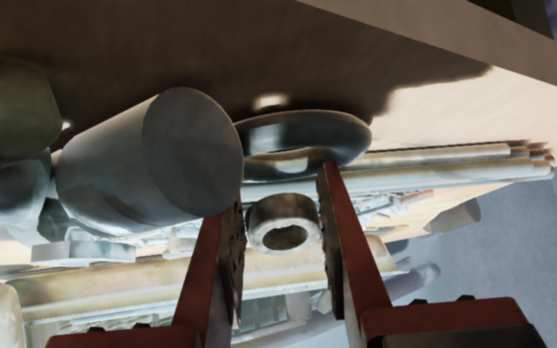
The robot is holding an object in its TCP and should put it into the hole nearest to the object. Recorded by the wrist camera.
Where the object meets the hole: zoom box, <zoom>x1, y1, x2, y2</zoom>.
<zoom>210, 90, 410, 290</zoom>
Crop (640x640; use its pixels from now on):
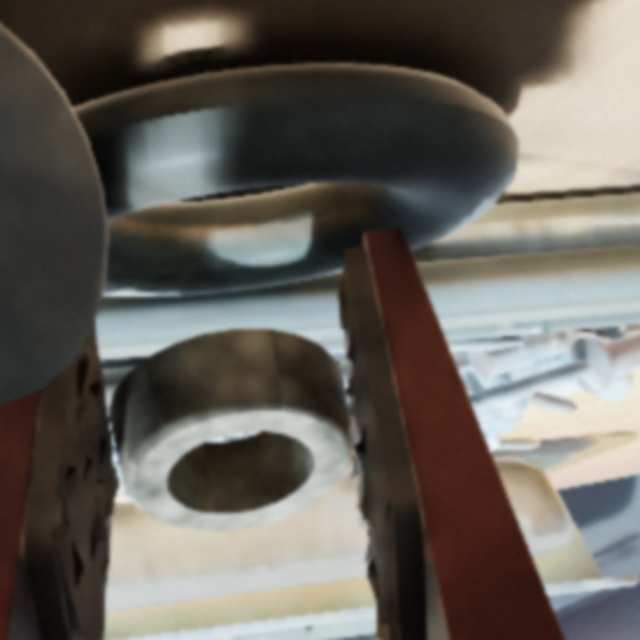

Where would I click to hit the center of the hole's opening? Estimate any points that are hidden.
(246, 241)

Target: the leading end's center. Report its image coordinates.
(226, 401)

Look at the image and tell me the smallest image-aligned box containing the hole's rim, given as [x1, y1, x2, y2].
[69, 188, 423, 286]

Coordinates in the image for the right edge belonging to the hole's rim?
(424, 218)

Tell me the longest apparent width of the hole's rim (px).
358 px

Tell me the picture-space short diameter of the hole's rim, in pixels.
85 px

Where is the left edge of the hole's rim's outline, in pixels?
(69, 265)

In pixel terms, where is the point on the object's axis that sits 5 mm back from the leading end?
(235, 444)

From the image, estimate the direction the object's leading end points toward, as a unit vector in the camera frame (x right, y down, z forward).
[-0.15, -0.76, 0.63]

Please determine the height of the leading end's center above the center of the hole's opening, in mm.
13 mm

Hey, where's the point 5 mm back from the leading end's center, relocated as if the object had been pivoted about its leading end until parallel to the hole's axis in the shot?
(233, 453)

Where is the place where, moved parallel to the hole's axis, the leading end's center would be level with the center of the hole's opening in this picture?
(209, 268)

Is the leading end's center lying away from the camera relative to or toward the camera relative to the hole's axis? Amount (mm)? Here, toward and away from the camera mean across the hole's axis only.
away, 9 mm

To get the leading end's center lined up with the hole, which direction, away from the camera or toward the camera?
toward

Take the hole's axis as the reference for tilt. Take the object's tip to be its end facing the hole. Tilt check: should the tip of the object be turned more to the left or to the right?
right

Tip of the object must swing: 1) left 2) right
2

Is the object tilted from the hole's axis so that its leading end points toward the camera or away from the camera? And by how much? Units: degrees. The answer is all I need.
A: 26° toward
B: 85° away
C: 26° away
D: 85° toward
C

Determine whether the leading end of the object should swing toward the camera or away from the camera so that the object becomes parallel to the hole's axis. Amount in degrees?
toward, 26°
